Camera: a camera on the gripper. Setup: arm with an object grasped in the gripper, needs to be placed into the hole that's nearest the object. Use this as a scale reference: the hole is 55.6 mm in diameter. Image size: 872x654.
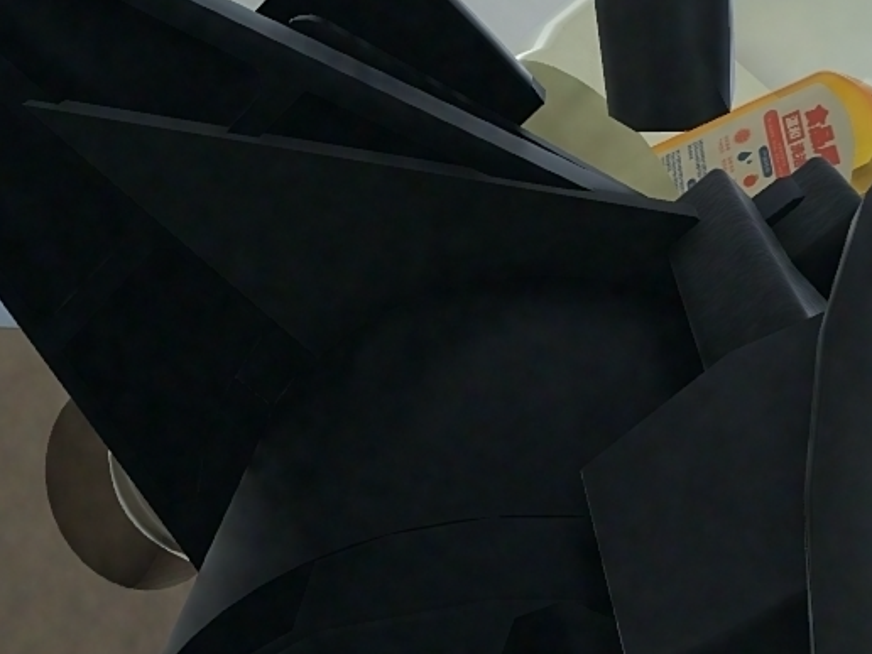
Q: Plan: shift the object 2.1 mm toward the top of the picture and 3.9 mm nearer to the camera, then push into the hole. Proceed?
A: Not yet. Tilt the object's back end 7° toward the bottom of the picture and 10° further from the camera, pivoting on its leading end. Then make that move, and slide it straight in.
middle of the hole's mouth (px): (148, 475)
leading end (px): (197, 465)
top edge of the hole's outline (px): (112, 371)
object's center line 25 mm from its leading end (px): (247, 432)
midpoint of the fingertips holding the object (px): (541, 222)
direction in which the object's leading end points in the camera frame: [-0.64, 0.43, 0.63]
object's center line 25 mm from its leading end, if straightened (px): (266, 439)
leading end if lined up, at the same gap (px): (183, 462)
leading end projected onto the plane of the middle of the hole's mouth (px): (163, 478)
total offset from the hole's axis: 4.4 mm
